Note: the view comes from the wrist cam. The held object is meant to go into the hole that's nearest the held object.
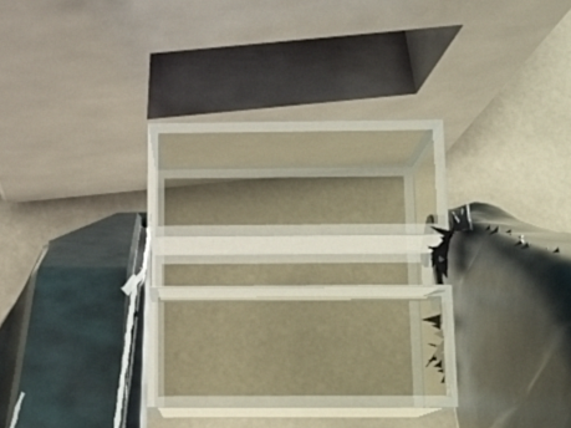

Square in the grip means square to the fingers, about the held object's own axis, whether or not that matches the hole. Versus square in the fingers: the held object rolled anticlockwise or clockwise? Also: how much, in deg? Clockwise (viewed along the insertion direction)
3.3° anticlockwise

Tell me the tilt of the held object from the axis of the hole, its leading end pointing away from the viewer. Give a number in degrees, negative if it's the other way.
-0.2

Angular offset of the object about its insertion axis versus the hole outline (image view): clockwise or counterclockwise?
counterclockwise

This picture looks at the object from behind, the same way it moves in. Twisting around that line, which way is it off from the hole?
Counterclockwise.

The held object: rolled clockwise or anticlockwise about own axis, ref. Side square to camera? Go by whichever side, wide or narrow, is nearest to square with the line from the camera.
Clockwise

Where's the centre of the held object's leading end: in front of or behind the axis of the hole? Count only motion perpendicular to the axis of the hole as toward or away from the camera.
Behind

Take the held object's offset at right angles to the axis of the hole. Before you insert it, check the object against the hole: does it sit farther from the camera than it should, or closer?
Farther
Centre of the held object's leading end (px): [288, 146]
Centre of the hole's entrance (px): [294, 75]
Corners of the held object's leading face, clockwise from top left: [148, 123], [442, 119], [412, 167], [155, 170]
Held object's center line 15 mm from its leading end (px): [291, 286]
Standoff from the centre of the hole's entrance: 6 mm
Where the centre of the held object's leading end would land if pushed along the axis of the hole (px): [280, 91]
